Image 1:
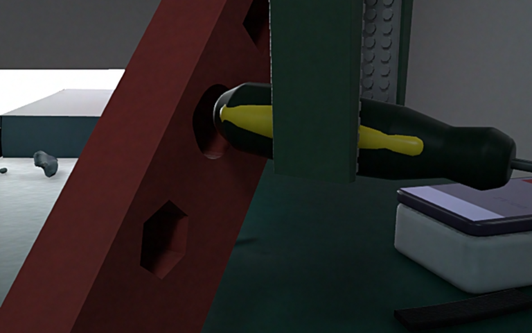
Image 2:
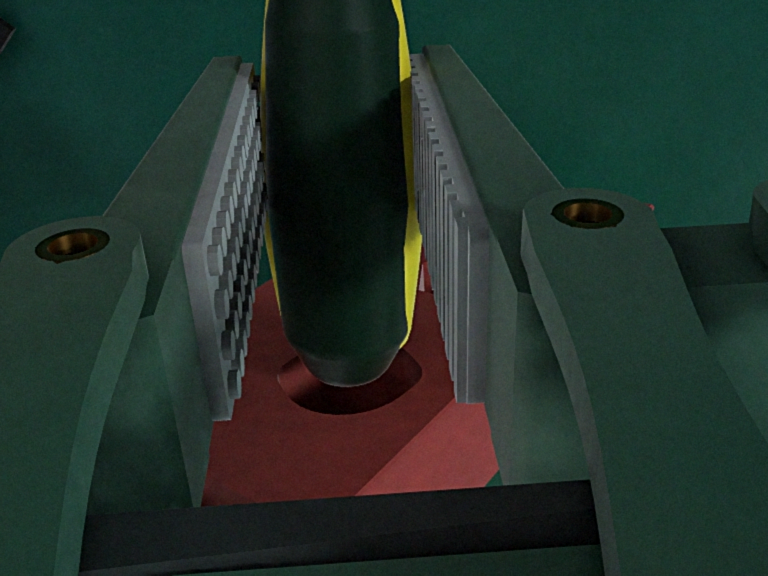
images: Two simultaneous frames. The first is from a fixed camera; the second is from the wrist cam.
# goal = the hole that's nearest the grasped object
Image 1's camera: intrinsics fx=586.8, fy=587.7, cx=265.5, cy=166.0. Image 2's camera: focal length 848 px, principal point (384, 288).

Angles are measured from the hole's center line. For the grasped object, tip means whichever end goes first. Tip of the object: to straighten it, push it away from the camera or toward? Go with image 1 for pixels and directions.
Toward
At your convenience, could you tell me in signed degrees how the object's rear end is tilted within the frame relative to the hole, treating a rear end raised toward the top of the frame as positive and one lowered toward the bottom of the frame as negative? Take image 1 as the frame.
-3°
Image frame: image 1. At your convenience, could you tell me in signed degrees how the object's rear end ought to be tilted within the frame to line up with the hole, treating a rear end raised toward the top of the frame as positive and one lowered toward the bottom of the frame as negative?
+3°
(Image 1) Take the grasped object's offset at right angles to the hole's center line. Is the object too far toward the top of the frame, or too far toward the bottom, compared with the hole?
Too far toward the top
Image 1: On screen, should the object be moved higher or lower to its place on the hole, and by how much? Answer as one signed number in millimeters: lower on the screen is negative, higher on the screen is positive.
-3.2 mm
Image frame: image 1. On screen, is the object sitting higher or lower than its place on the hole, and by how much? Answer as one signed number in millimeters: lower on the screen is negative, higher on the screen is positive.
+3.2 mm
